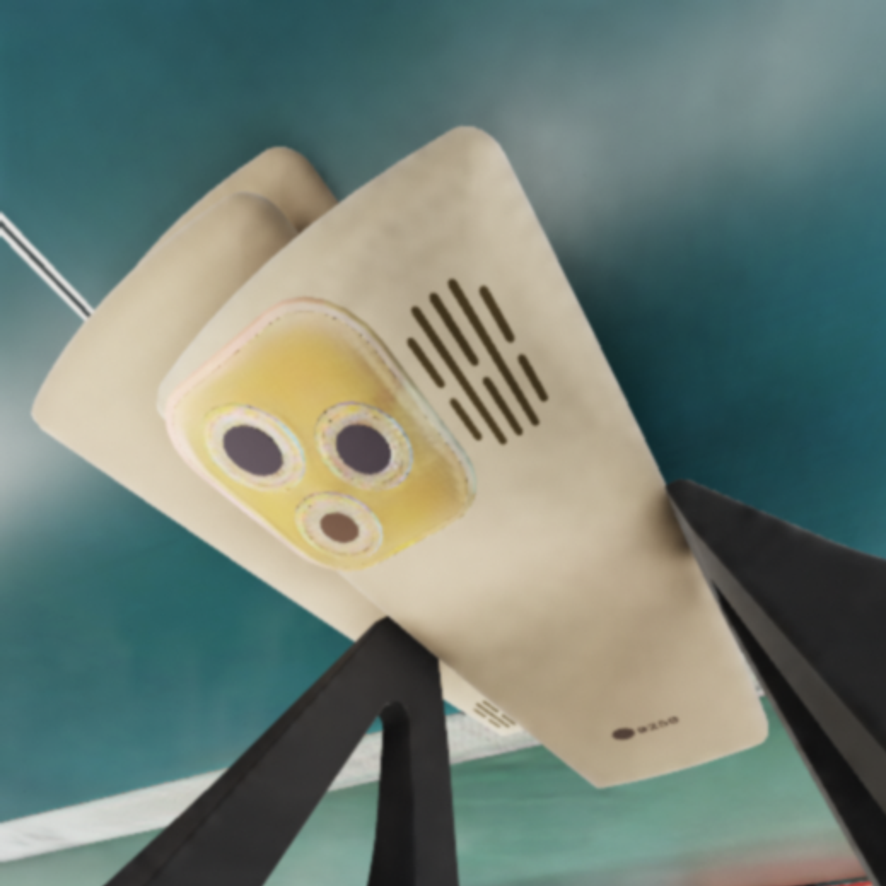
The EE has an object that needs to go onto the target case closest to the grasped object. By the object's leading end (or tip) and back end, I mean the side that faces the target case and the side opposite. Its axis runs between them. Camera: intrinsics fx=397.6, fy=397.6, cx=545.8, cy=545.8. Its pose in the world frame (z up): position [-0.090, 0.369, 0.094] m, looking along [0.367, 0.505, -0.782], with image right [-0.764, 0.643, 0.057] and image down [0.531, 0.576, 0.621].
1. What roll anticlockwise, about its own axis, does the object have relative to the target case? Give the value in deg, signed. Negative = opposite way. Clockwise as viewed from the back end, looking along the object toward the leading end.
-1.8
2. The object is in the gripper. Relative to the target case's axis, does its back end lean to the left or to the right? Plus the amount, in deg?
left, 1.2 degrees
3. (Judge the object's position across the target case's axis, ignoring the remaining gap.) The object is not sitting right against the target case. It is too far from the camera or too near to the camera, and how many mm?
Too near to the camera, by 8.3 mm.
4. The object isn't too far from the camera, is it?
No, it isn't.
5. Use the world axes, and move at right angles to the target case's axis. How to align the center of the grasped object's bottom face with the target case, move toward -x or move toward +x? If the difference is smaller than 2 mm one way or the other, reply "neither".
+x
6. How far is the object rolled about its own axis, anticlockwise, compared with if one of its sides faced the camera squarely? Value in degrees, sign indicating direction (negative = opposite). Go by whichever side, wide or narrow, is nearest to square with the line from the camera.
23.6
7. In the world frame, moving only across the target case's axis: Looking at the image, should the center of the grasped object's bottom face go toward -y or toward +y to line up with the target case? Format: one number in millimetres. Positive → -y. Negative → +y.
16.2
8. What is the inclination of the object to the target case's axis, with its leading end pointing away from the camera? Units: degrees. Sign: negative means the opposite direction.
1.2
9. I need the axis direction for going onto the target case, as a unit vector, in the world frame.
[0.00, 0.00, -1.00]
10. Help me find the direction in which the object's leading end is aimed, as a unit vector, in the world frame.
[0.00, 0.03, -1.00]
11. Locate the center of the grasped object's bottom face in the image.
[567, 611]
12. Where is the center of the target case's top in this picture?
[427, 604]
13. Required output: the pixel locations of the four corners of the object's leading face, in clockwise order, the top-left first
[140, 385], [487, 72], [769, 719], [591, 771]
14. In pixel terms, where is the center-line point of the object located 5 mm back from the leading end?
[569, 630]
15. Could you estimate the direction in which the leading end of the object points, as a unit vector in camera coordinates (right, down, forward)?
[-0.04, -0.60, 0.80]
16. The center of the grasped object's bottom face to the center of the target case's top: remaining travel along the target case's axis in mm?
8.0 mm
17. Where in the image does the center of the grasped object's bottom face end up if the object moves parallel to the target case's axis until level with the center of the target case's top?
[563, 584]
